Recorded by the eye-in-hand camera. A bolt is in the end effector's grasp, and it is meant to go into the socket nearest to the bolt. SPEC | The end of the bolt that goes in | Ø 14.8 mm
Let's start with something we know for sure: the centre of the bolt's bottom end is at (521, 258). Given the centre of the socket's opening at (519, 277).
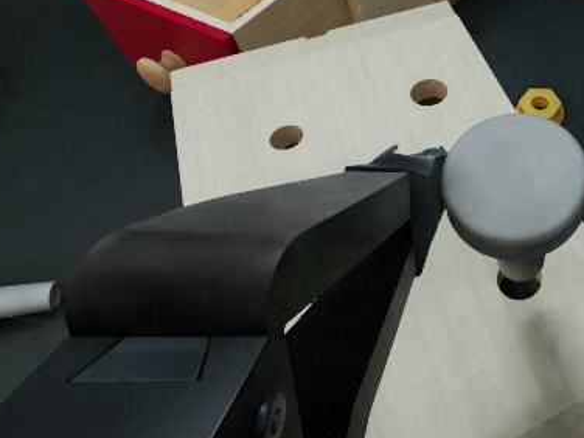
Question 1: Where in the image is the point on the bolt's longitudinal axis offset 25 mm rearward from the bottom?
(519, 225)
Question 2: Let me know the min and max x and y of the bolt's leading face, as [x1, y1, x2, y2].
[497, 236, 544, 282]
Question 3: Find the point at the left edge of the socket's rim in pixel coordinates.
(496, 278)
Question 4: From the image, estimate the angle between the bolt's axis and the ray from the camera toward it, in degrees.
20
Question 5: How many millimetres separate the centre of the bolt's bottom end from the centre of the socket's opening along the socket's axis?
23.7 mm
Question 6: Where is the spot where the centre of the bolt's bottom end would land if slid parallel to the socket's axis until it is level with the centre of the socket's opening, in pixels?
(520, 289)
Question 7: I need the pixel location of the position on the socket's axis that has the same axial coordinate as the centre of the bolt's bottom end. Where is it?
(520, 245)
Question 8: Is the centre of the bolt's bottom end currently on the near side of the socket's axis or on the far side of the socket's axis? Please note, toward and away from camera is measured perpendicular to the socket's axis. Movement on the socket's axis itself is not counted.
near side
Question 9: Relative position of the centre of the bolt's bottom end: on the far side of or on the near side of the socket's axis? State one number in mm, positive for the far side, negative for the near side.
-4.2
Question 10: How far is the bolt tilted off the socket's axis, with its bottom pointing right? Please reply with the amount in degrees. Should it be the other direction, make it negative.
1
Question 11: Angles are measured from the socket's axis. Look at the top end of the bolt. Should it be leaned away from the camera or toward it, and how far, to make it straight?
Away from the camera, 5 degrees
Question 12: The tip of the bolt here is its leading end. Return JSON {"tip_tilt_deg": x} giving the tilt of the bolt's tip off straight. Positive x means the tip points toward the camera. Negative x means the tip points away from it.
{"tip_tilt_deg": -5}
